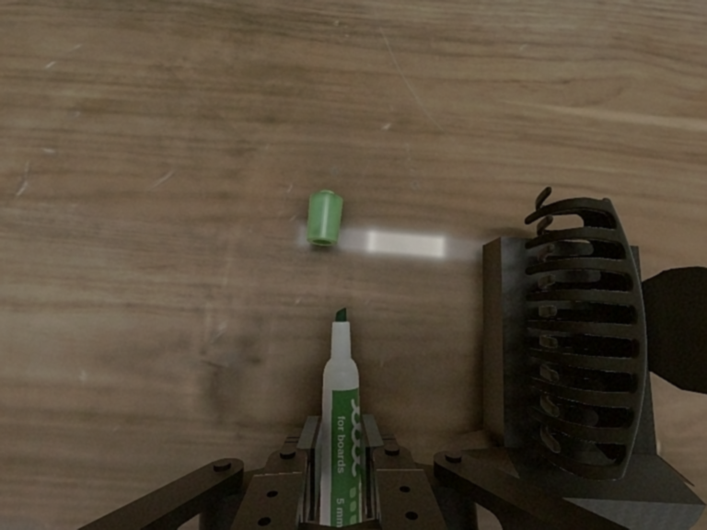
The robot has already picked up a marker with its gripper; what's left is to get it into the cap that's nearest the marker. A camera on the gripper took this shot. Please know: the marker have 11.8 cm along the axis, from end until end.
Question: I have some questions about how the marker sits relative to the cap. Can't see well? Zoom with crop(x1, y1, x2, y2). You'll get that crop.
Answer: crop(260, 200, 460, 400)
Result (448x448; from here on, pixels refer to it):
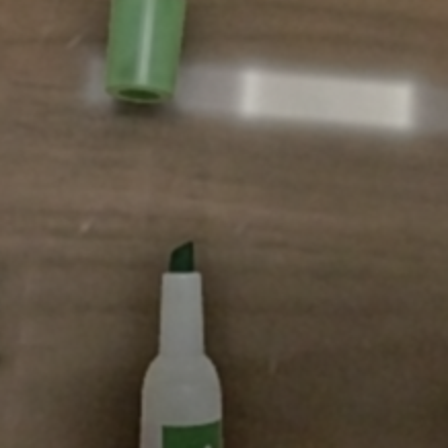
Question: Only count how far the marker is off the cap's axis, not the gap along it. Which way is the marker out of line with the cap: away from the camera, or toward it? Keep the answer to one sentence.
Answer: It is out of line toward the camera.
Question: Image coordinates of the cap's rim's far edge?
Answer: (139, 99)
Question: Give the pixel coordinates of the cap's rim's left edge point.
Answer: (117, 92)
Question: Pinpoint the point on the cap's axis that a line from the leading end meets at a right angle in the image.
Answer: (124, 236)
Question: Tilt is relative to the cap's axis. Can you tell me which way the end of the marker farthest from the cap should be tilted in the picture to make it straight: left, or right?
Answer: Left
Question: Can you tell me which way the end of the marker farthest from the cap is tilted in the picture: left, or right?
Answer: Right
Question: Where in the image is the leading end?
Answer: (185, 241)
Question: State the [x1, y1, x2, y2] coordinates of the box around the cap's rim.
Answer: [118, 89, 160, 99]
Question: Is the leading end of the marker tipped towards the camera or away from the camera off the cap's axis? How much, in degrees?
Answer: away, 0.5 deg
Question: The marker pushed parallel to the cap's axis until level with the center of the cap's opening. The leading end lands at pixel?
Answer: (198, 94)
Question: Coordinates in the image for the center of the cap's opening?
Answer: (139, 94)
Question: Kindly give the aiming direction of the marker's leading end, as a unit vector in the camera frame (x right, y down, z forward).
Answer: [-0.01, -0.99, 0.16]
